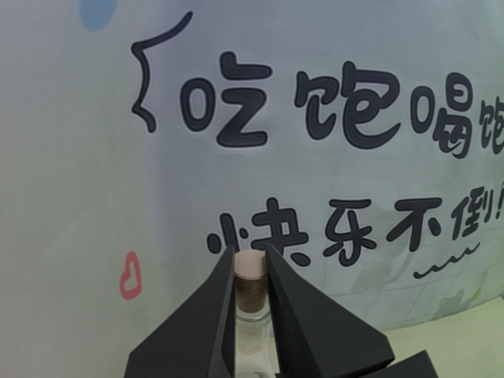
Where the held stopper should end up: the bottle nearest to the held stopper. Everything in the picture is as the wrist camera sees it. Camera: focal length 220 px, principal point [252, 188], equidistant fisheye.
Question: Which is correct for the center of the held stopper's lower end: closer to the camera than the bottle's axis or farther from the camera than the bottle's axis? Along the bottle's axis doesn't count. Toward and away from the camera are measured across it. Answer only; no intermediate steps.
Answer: closer

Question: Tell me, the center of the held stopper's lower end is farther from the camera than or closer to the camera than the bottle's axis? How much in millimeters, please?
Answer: closer, 1.6 mm

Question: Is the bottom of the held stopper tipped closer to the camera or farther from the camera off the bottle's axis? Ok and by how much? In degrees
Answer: farther, 2°
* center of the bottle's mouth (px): [250, 303]
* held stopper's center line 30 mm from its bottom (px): [251, 267]
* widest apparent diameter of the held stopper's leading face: 29 px
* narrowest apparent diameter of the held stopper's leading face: 21 px
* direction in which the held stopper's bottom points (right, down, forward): [-0.02, 0.92, 0.38]
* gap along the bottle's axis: 2.0 mm
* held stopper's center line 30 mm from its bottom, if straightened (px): [251, 265]
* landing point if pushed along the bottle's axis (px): [250, 304]
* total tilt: 2°
